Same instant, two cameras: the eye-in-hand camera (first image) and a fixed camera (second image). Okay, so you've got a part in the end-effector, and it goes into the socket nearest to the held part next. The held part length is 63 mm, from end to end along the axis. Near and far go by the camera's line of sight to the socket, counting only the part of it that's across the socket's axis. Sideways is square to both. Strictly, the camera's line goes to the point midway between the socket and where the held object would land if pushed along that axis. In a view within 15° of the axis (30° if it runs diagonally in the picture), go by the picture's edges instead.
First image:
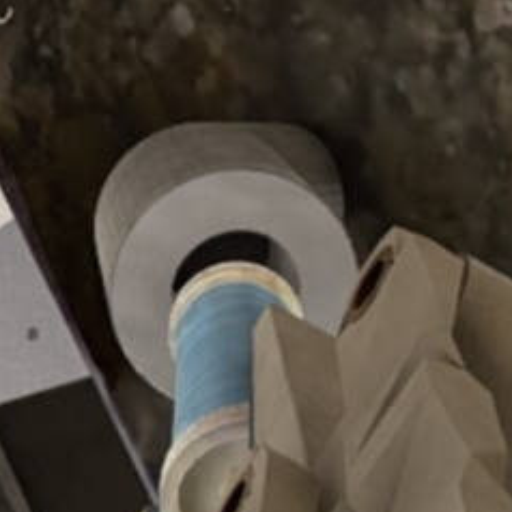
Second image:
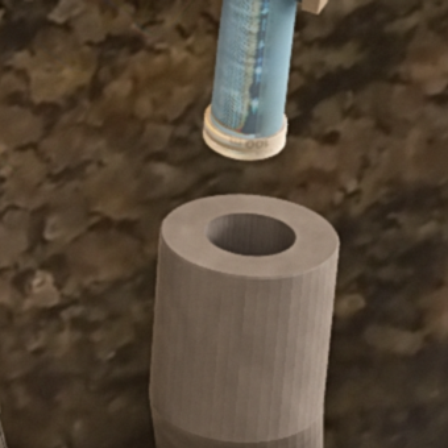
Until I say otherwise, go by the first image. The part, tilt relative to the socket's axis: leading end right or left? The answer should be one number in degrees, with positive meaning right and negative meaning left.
7
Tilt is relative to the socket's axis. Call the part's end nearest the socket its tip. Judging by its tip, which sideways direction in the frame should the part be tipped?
Left
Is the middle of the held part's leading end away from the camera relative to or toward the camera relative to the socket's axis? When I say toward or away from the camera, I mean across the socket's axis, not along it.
toward
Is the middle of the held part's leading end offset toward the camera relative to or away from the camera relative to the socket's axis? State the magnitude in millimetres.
toward, 6.1 mm
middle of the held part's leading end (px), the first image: (235, 323)
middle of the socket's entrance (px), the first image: (236, 292)
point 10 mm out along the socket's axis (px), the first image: (245, 309)
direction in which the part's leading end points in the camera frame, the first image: [-0.02, -0.18, 0.98]
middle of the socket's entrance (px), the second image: (249, 234)
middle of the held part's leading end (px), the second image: (243, 138)
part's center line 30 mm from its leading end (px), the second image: (255, 33)
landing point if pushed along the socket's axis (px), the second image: (235, 243)
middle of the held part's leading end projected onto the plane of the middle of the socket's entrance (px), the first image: (209, 269)
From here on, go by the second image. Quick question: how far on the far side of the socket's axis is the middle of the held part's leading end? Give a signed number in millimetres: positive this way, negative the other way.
-5.6
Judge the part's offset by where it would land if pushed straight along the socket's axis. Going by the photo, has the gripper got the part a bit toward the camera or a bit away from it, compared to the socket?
A bit toward the camera, 5.6 mm.
